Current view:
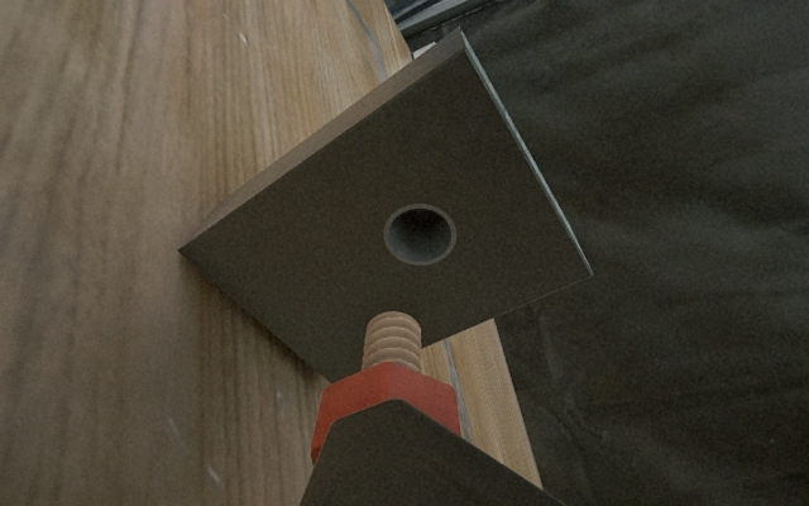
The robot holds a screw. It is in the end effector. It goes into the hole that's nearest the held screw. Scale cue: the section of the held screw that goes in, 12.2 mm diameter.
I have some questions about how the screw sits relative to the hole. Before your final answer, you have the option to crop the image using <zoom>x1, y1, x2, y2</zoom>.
<zoom>290, 210, 560, 480</zoom>
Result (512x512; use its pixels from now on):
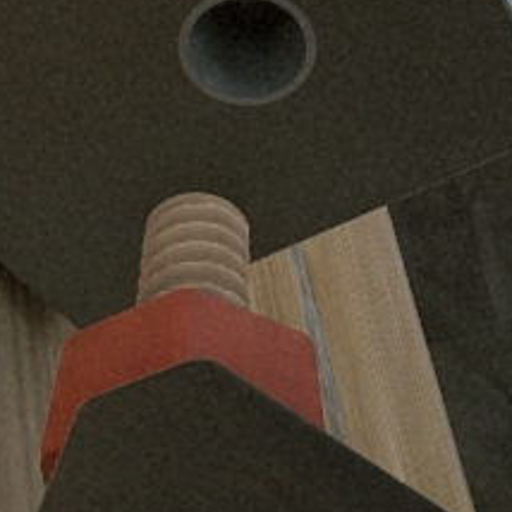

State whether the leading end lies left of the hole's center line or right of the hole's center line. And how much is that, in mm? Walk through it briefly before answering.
Leading end at (197, 227), hole at (246, 49)
Gap along the axis ≈ 33.2 mm
Pushed straight in, it lands at (214, 69)
Its miss has a component of 30.5 px left
Scale that way ≈ 6.65 px/mm
Offset = 30.5 / 6.65 = 4.6 mm
Answer: Left, 4.6 mm

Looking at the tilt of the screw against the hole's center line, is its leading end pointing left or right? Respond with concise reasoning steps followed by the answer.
Leading end at (197, 227)
10 mm back along its center line: (194, 291)
If it were straight, that would be at (189, 294)
The difference has a component of 4.3 px right
At about 9.24 px/mm, that's 4.3 / 9.24 = 0.5 mm
Its rear end leans asin(0.5 / 10) = 3° that way, so its leading end points left
Answer: Left

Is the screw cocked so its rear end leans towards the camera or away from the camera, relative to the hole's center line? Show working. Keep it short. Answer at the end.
Leading end at (197, 227)
10 mm back along its center line: (194, 291)
If it were straight, that would be at (189, 294)
The difference has a component of 3.5 px towards the camera
At about 6.2 px/mm, that's 3.5 / 6.2 = 0.6 mm
Its rear end leans asin(0.6 / 10) = 3° that way, so its leading end points away from the camera
Answer: Towards

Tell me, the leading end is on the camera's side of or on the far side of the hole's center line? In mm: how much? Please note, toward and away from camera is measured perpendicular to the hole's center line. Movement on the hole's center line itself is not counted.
Far side, 4.1 mm

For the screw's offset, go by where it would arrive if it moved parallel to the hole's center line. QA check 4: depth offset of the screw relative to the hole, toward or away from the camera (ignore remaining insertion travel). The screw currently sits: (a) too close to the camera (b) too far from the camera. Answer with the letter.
b

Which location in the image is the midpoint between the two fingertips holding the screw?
(227, 464)

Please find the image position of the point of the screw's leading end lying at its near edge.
(199, 187)

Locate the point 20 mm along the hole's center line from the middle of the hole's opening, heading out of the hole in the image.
(242, 134)
